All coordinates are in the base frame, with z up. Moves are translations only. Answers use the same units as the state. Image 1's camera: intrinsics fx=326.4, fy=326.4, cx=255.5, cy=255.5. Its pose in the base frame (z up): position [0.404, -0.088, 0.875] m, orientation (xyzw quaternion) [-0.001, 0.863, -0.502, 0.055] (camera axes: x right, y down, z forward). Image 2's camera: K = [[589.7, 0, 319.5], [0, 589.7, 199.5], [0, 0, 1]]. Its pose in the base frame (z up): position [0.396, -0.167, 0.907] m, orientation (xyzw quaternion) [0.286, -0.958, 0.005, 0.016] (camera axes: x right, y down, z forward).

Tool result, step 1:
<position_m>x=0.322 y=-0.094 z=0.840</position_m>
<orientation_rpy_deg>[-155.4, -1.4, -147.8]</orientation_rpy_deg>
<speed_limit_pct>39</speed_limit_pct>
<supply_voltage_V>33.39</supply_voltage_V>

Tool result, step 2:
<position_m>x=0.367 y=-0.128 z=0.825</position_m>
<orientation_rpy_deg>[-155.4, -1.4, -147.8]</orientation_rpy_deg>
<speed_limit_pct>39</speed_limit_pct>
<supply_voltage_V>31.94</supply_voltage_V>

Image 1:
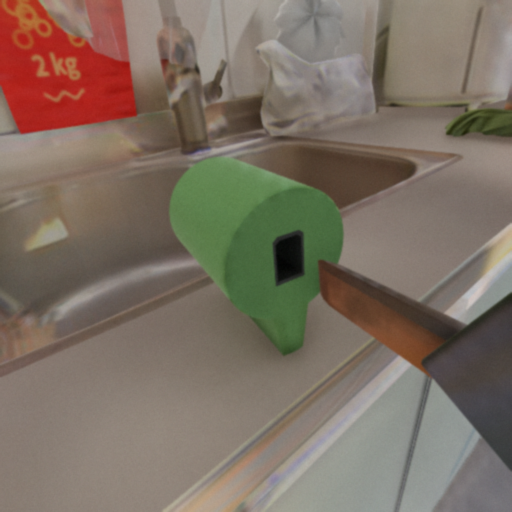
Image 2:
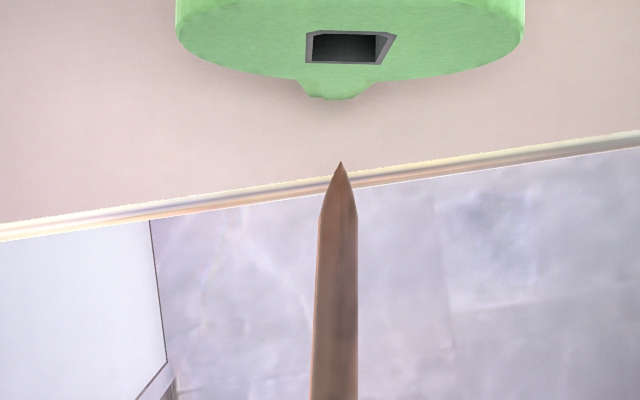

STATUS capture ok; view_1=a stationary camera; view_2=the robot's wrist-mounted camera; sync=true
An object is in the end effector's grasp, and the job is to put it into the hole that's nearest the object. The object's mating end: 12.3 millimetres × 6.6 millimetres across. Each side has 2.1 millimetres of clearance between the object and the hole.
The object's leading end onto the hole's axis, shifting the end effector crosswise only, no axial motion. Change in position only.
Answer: x=-0.001 y=-0.001 z=-0.003
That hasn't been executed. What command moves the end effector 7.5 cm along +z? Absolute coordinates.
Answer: x=0.367 y=-0.128 z=0.900
